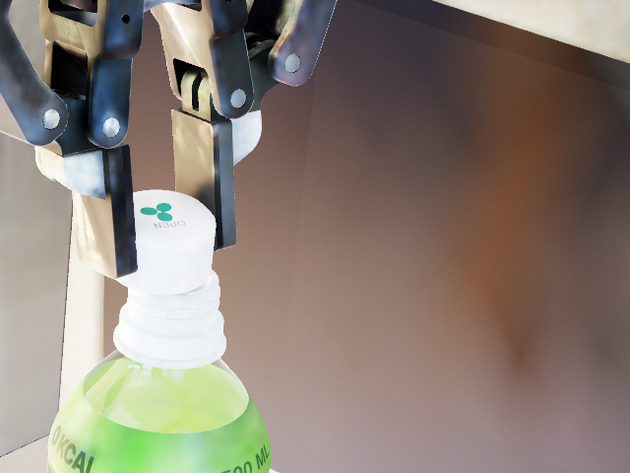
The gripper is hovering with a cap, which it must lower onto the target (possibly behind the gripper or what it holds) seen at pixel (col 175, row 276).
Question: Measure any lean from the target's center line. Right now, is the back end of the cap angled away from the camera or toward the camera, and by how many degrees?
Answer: Toward the camera, 7.3 degrees

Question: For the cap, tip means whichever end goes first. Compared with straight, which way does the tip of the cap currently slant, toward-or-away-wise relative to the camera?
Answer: Away from the camera

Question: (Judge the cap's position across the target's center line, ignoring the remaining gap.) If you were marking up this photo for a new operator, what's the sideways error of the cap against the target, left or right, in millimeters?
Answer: Left, 5.3 mm

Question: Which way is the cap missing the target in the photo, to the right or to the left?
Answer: It's missing it to the left.

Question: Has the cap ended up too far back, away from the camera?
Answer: No
